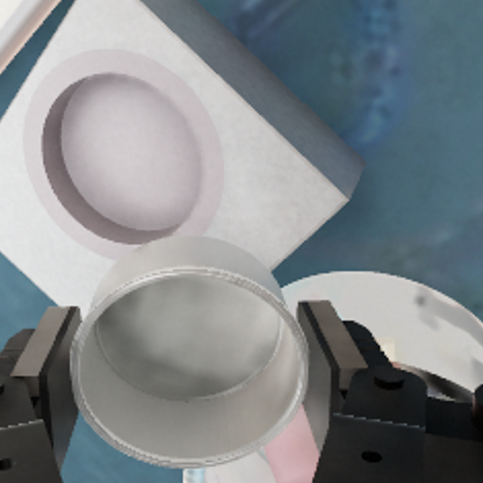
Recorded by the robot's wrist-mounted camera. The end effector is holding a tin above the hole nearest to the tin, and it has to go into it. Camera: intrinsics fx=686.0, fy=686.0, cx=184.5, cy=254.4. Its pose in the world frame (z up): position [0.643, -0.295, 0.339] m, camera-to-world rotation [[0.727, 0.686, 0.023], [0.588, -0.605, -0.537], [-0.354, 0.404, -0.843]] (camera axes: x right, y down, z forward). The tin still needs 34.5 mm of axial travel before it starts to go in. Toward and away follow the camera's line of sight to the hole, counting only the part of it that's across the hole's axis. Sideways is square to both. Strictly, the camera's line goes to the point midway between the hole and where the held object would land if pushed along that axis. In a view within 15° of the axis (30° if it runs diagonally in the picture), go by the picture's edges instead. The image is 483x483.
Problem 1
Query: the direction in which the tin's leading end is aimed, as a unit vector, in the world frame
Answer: [-0.28, -0.23, -0.93]
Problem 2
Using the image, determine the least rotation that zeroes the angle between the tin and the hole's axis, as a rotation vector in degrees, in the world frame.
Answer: [13, -16, 0]
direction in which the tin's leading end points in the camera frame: [-0.01, -0.43, 0.90]
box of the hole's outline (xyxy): [41, 72, 201, 244]
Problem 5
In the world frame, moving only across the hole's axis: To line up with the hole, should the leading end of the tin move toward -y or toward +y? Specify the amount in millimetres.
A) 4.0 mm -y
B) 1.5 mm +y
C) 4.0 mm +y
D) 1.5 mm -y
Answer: D
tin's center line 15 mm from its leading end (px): [189, 358]
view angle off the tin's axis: 31°
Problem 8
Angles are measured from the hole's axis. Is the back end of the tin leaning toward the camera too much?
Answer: Yes
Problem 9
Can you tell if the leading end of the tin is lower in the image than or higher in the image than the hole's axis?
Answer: lower
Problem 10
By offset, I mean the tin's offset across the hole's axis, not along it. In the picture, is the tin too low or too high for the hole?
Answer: It's too low in the picture.
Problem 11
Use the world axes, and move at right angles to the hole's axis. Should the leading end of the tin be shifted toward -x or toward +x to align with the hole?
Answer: -x
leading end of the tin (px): [188, 323]
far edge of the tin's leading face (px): [127, 385]
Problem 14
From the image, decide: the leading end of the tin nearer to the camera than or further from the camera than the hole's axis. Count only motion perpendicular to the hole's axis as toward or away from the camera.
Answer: nearer
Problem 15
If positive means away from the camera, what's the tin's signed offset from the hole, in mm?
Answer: -3.9 mm
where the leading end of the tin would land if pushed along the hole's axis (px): [231, 263]
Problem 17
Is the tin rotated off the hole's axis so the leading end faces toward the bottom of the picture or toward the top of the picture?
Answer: up
